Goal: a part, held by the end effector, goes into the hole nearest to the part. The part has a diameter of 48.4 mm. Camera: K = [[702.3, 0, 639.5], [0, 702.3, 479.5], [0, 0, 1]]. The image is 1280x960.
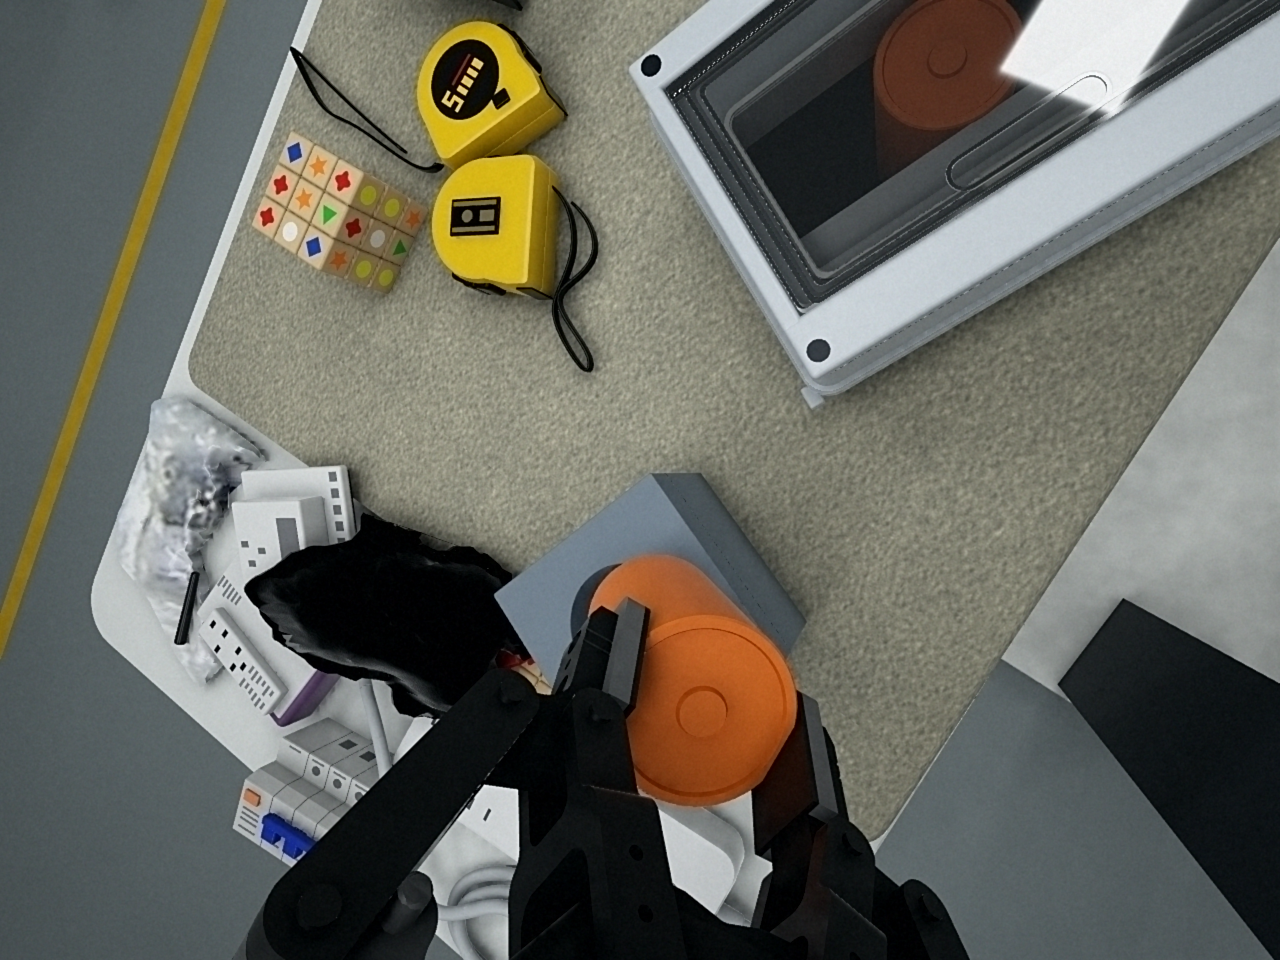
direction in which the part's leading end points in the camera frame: [-0.12, -0.08, 0.99]
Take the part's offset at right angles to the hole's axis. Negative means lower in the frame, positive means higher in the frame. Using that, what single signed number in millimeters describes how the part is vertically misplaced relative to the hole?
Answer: +10.9 mm
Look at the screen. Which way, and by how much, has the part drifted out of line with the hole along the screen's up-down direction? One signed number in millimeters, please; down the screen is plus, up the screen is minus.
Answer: -10.9 mm
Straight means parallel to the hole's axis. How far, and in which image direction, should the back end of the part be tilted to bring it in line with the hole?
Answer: 26° to the left
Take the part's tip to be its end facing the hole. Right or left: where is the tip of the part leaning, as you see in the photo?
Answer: left
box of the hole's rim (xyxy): [570, 563, 689, 690]
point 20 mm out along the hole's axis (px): [610, 638]
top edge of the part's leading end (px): [656, 554]
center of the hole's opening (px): [628, 627]
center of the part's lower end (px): [655, 620]
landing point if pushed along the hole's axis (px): [680, 604]
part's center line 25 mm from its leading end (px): [666, 642]
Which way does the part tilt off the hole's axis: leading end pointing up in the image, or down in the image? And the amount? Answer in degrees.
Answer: 4° up
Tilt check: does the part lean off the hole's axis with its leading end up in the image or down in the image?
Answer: up
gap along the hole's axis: 32.6 mm
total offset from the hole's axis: 25.0 mm
